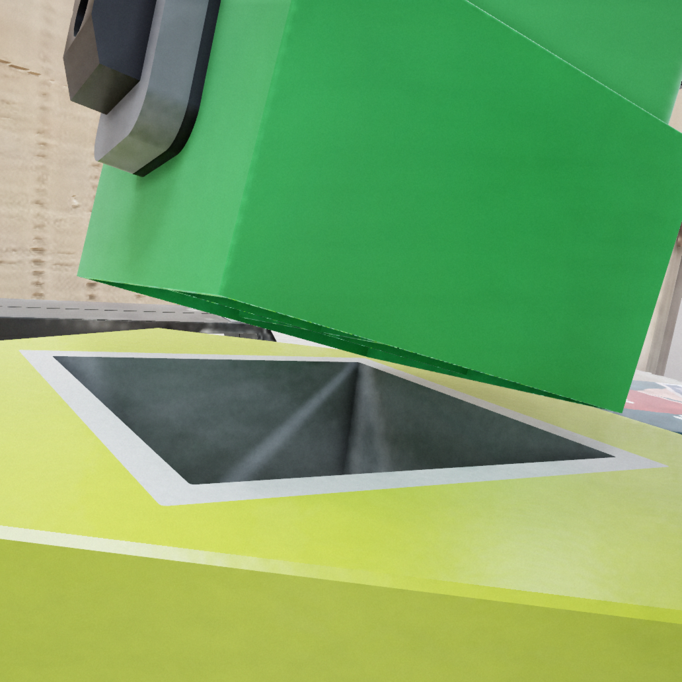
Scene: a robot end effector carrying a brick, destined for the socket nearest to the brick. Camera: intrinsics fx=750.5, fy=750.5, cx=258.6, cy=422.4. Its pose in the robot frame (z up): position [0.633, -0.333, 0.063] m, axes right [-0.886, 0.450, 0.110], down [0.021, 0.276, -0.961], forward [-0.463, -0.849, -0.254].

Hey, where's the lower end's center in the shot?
[320, 337]
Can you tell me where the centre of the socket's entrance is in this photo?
[304, 401]
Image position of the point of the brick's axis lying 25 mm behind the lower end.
[363, 176]
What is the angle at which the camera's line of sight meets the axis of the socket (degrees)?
77
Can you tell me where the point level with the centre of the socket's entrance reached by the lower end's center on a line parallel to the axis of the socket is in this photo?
[311, 402]
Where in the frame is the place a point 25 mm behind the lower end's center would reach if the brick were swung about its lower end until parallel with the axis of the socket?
[342, 167]
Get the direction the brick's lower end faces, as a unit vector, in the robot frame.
[0.20, 0.07, -0.98]
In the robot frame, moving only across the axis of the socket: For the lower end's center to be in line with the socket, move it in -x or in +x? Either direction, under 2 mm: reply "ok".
ok
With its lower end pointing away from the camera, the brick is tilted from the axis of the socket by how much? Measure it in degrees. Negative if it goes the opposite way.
-10
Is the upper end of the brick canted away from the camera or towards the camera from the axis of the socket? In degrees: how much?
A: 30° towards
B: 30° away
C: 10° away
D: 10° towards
C
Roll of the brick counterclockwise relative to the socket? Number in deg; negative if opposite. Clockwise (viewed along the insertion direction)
-2
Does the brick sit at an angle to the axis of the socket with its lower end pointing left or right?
Left
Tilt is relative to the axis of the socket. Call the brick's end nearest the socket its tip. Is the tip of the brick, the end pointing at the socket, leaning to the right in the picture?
No
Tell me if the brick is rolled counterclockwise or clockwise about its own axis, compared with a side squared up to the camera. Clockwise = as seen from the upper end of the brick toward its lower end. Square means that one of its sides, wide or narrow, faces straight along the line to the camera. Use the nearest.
Counterclockwise
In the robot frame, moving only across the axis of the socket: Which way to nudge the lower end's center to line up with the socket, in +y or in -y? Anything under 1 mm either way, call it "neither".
neither
